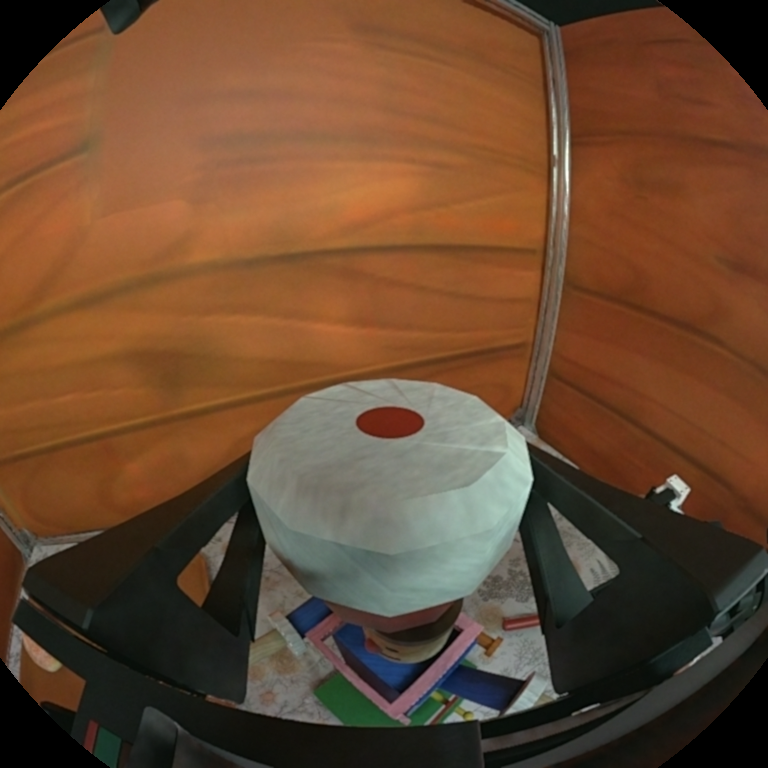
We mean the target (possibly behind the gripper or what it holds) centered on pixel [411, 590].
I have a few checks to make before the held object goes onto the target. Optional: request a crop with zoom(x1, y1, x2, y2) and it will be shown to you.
zoom(230, 340, 610, 720)
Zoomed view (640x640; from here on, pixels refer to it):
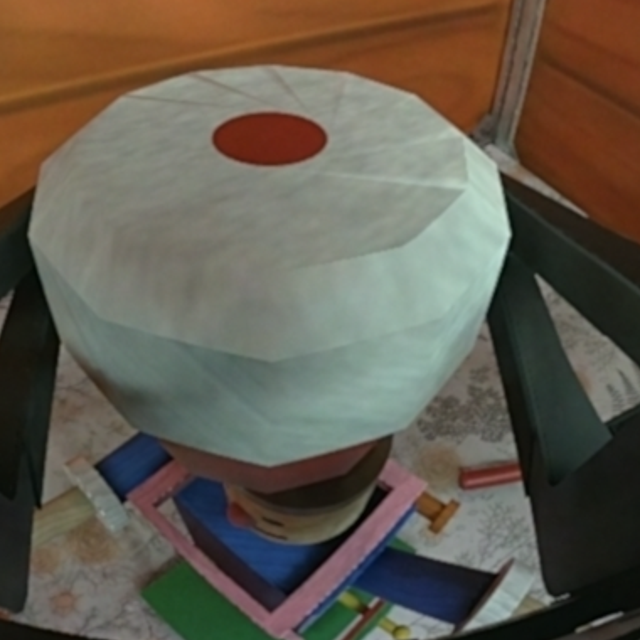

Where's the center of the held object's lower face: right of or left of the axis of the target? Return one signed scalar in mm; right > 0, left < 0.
-9.6

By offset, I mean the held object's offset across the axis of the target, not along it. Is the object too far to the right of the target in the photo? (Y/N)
N

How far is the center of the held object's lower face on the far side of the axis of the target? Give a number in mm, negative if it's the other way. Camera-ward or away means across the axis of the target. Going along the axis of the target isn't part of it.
-1.2

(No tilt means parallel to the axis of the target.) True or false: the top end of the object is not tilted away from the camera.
False

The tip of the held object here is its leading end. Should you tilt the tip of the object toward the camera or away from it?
away
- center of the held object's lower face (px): (267, 377)
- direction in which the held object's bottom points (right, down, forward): [0.00, 0.93, 0.37]
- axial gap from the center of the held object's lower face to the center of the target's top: 24.4 mm
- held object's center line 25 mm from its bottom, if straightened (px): (268, 310)
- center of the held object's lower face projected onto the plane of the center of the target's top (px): (267, 423)
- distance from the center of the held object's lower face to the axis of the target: 9.6 mm
